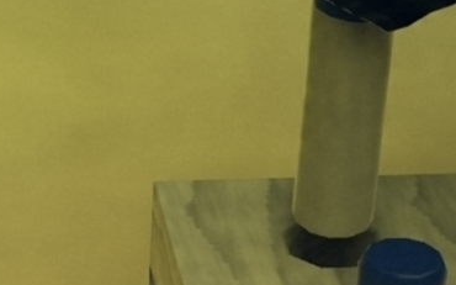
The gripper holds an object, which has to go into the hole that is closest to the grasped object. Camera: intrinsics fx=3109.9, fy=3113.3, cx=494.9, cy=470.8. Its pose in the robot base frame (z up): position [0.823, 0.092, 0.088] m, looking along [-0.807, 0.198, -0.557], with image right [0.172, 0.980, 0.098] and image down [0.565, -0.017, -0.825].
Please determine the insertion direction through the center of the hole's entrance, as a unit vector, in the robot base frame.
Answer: [0.00, 0.00, -1.00]
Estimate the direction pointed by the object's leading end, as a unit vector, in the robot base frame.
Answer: [-0.06, -0.01, -1.00]
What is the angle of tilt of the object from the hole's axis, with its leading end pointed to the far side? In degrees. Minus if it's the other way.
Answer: 3
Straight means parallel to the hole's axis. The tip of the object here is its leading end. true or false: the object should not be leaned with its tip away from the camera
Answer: true
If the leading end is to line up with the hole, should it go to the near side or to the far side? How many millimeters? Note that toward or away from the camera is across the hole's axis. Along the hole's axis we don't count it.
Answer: 0 mm
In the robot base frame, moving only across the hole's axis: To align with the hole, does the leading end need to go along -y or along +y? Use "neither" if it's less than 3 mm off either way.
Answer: neither
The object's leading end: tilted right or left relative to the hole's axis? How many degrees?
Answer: 1° left
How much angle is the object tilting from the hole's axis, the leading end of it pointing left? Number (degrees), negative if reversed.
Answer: 1
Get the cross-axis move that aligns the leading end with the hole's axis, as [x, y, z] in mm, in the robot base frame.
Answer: [0.4, 0.2, 0.0]
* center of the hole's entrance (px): (332, 241)
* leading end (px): (332, 217)
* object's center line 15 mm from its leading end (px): (344, 100)
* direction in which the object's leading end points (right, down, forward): [-0.12, 0.79, 0.60]
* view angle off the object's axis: 57°
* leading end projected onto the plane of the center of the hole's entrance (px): (330, 240)
